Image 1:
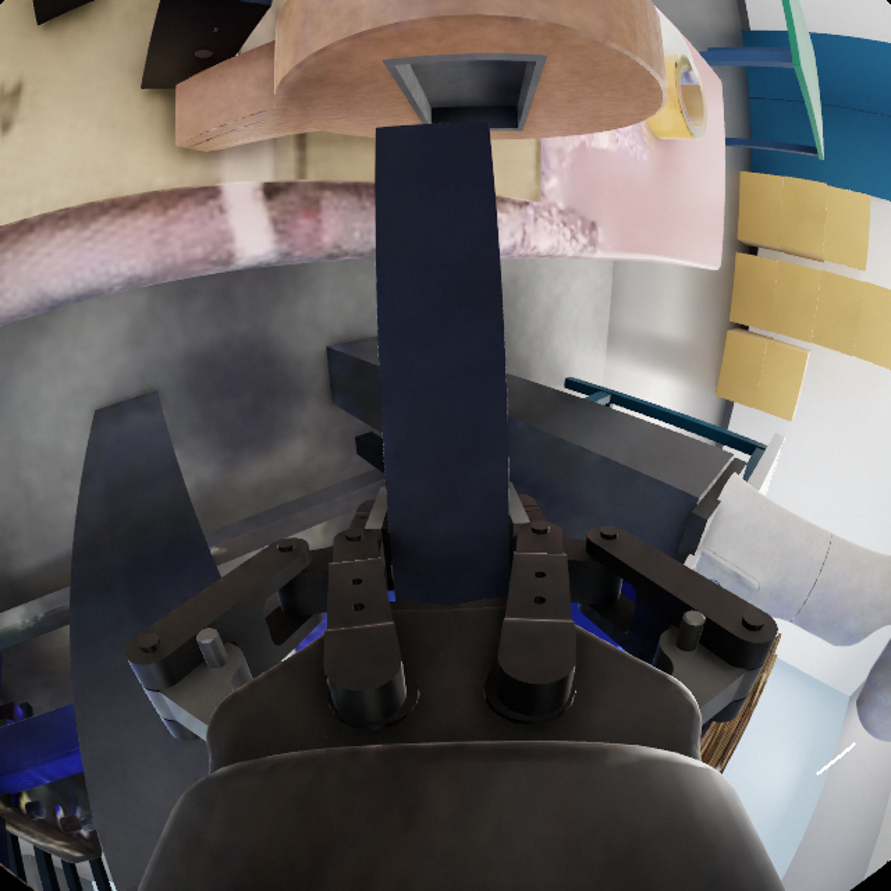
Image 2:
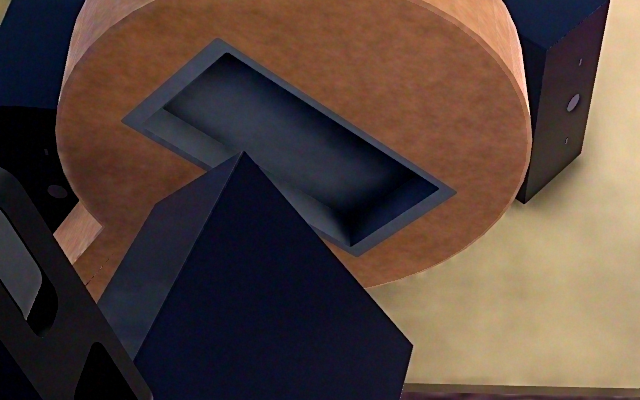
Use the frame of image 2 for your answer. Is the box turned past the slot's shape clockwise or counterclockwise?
clockwise
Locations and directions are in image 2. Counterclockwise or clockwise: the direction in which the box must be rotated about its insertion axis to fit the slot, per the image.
counterclockwise
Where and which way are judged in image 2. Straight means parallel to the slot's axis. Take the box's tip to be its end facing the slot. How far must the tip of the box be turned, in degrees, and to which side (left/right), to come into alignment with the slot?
13 degrees, left
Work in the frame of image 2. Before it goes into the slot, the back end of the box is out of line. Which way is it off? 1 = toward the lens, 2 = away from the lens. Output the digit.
1
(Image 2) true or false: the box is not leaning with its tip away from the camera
false
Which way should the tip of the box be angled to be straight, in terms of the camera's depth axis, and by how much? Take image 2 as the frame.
Toward the camera, 15°
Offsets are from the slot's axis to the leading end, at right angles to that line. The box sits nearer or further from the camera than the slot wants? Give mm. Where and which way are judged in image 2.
Further, 18.7 mm.
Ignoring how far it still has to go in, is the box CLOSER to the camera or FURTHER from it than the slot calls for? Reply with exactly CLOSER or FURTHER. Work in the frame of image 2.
FURTHER
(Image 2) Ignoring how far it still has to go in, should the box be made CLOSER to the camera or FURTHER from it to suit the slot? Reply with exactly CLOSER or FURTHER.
CLOSER
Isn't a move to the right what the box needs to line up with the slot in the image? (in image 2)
Yes
